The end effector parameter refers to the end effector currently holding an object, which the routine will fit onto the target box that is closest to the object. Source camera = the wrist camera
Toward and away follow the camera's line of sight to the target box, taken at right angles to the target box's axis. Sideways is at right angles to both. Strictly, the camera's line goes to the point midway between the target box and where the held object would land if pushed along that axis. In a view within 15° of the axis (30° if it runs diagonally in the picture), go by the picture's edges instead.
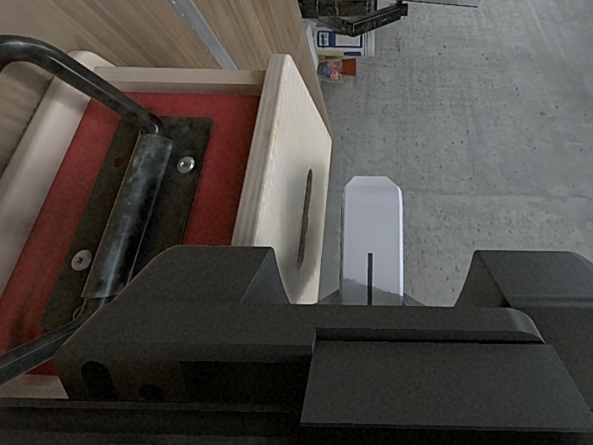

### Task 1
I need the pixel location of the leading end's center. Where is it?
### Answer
(347, 243)

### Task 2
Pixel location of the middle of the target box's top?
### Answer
(306, 215)

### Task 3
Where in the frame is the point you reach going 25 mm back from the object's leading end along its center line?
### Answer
(388, 244)

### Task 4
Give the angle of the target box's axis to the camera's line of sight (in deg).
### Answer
76.7 degrees

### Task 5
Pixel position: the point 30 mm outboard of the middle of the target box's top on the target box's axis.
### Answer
(352, 217)

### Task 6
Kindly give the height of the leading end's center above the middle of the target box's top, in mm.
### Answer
28.5 mm

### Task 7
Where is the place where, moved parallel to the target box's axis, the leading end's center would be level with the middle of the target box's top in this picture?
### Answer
(300, 241)

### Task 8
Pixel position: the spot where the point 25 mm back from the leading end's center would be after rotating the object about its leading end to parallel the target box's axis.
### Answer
(388, 245)

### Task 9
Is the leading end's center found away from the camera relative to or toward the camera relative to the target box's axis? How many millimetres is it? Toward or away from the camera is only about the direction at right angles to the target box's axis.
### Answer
Can't tell exactly from this view: probably between 13.0 mm toward and 1.0 mm toward. A closer look or another angle would help.

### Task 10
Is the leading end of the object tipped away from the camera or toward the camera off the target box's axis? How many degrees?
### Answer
toward, 1.0 degrees

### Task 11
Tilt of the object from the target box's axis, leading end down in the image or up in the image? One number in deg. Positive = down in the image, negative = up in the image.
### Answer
1.4

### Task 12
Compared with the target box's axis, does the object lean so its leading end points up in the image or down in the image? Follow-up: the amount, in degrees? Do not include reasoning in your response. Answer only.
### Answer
down, 1.4 degrees

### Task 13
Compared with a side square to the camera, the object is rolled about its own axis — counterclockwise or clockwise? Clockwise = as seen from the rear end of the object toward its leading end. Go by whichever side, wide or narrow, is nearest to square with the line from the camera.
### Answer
counterclockwise

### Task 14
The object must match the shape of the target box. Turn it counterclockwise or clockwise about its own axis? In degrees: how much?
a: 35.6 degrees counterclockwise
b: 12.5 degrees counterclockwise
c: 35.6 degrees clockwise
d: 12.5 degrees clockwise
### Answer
d

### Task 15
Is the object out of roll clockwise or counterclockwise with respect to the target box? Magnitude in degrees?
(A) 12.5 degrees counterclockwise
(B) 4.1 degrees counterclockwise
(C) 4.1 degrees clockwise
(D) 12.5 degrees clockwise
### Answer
A
